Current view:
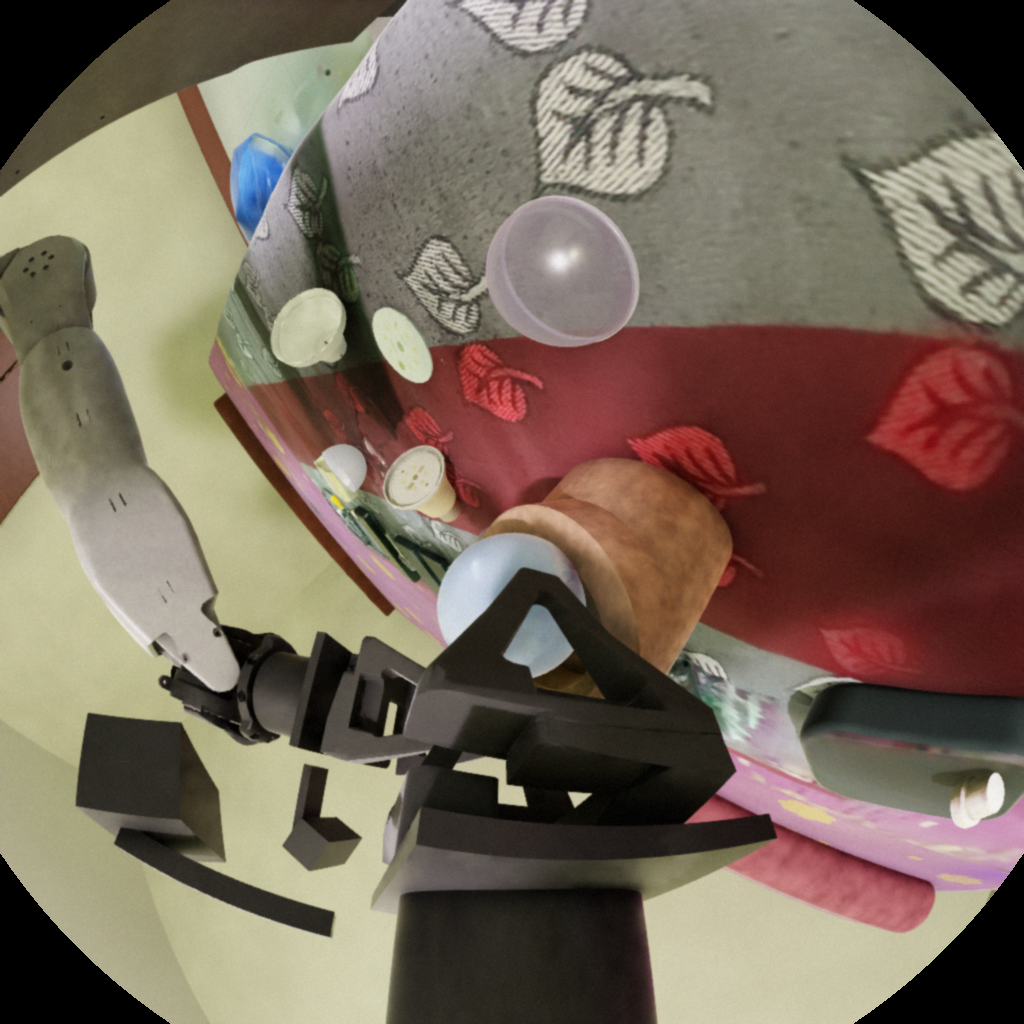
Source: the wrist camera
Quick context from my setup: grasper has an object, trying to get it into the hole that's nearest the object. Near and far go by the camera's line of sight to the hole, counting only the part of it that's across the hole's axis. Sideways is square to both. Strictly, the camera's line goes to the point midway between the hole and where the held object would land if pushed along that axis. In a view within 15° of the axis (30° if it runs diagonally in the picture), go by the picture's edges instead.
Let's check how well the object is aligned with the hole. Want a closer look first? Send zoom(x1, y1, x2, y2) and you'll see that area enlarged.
zoom(300, 410, 700, 810)
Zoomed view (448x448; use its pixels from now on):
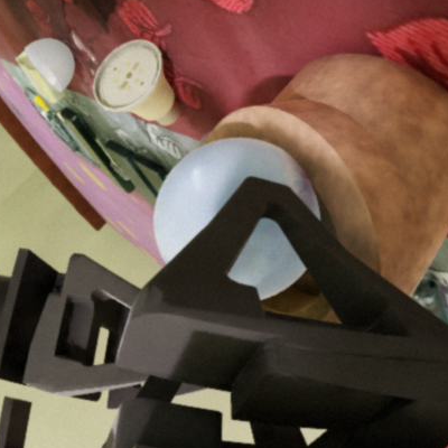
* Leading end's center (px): (261, 212)
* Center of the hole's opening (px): (268, 243)
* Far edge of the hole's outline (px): (228, 254)
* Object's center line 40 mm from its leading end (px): (175, 239)
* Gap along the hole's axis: 4.6 mm
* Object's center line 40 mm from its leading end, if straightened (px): (169, 241)
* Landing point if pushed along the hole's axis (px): (270, 209)
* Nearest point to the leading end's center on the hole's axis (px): (259, 246)

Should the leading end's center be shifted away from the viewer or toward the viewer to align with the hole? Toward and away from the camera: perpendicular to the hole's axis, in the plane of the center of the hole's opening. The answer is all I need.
Away

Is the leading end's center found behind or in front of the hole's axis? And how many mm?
In front, 8.6 mm

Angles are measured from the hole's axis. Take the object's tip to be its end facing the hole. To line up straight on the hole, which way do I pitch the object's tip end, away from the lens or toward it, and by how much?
Toward the lens, 6°

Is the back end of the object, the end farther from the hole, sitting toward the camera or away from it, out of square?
Toward the camera
